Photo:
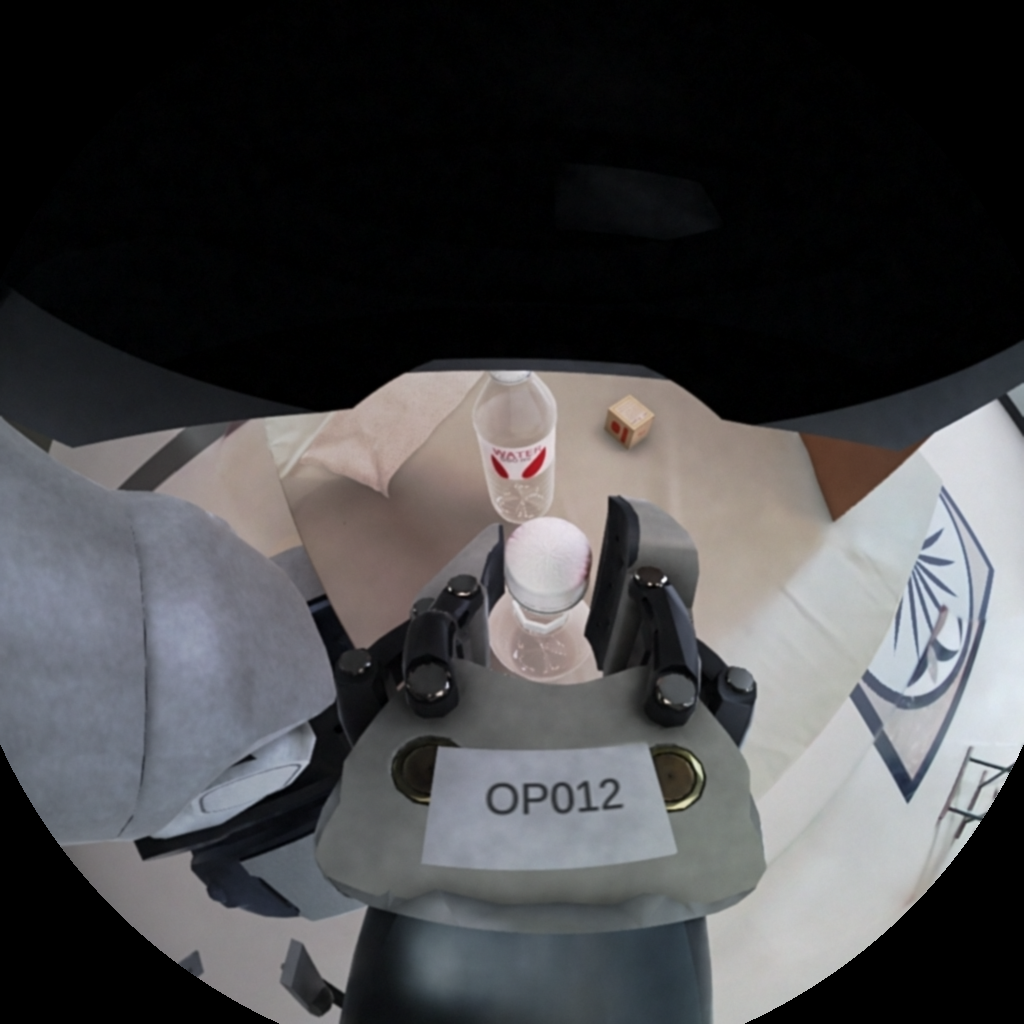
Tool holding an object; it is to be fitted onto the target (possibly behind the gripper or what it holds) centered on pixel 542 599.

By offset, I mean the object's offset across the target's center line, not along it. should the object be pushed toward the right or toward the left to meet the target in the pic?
toward the left

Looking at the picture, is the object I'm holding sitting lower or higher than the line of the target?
higher

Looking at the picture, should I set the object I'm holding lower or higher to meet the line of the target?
lower

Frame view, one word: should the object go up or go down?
down

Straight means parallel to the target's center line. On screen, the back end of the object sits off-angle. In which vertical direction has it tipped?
Up

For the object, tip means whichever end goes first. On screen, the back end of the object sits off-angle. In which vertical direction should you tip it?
Down
